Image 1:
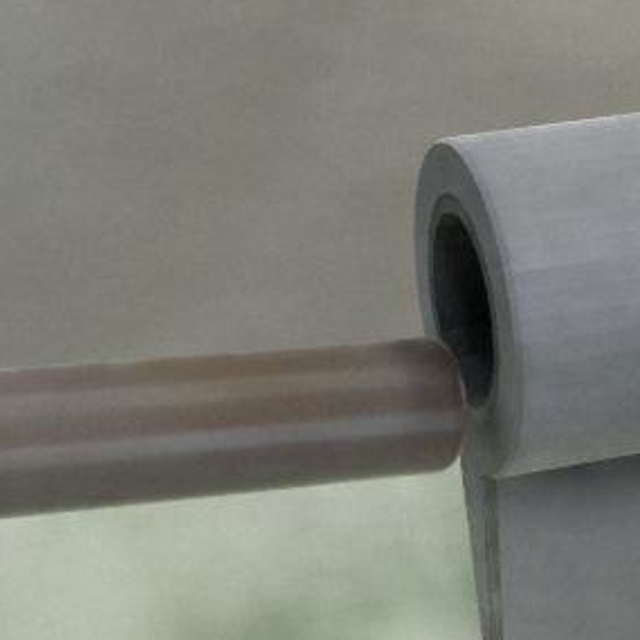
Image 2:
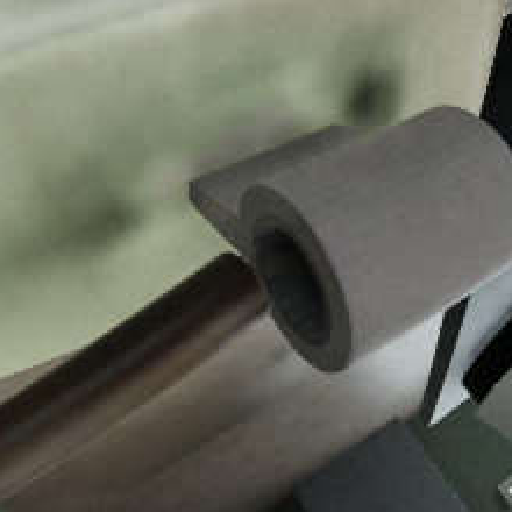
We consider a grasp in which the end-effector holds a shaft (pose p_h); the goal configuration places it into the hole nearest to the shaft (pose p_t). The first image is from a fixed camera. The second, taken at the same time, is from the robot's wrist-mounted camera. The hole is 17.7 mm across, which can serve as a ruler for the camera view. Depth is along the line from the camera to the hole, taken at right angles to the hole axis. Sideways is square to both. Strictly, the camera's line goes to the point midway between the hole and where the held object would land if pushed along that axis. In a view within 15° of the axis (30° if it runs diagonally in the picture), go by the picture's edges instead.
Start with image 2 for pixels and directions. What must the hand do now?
Tilt the shaft's tail end 11.9 degrees up in the image, pivoting on its leading end. Shift the shaft 3 mm down in the image and 7 mm towards the camera. Then slide it straight in.
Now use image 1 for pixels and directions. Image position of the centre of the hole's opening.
(462, 310)
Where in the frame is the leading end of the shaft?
(441, 404)
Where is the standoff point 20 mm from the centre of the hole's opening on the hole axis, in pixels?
(242, 344)
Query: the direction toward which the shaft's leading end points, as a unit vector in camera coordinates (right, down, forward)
[0.88, -0.10, 0.46]
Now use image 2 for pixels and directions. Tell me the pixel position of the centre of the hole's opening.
(289, 281)
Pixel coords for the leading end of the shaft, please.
(248, 280)
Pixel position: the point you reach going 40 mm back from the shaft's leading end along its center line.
(30, 432)
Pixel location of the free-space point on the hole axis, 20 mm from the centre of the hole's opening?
(164, 339)
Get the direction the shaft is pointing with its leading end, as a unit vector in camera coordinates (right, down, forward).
[0.80, -0.51, 0.30]
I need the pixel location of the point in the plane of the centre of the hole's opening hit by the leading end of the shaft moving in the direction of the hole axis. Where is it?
(266, 272)
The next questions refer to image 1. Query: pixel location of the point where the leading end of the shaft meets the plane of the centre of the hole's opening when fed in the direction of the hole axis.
(475, 398)
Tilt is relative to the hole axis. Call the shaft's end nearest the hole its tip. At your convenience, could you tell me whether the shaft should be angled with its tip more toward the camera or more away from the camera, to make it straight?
Toward
